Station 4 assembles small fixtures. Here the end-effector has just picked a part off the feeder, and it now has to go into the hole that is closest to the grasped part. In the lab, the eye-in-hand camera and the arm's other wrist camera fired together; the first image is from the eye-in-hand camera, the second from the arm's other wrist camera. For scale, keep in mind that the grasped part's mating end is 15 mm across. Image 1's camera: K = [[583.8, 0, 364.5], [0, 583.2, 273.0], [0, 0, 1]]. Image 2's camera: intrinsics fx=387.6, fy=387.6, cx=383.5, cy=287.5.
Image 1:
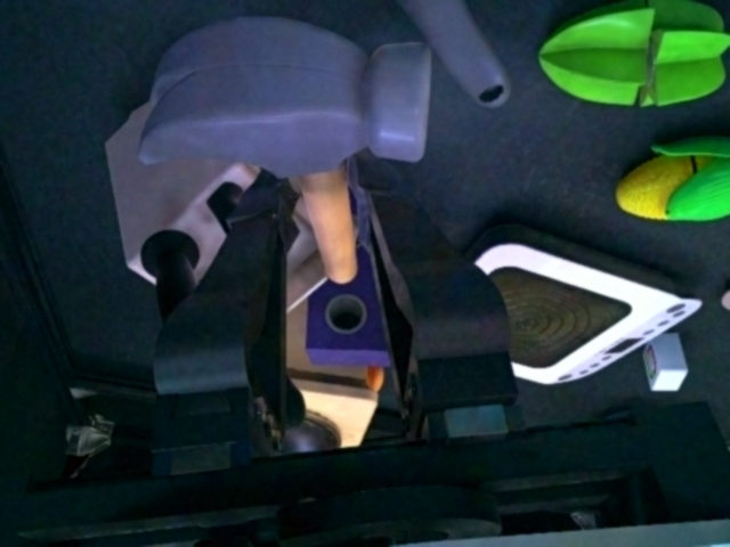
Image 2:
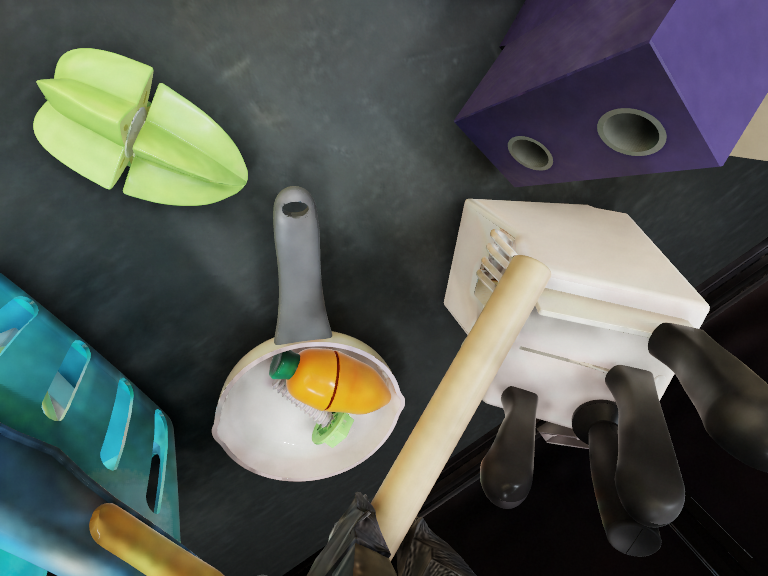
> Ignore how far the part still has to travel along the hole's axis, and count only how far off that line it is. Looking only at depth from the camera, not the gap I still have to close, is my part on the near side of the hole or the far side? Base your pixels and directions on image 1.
It's on the far side.

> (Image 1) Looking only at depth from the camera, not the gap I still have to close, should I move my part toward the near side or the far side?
Toward the near side.

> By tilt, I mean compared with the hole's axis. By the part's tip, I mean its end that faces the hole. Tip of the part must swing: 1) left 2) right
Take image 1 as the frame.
1

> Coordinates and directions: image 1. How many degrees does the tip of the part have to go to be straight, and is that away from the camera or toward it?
2°, toward the camera

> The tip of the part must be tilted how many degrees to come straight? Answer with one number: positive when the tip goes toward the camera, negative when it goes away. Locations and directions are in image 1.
+2°
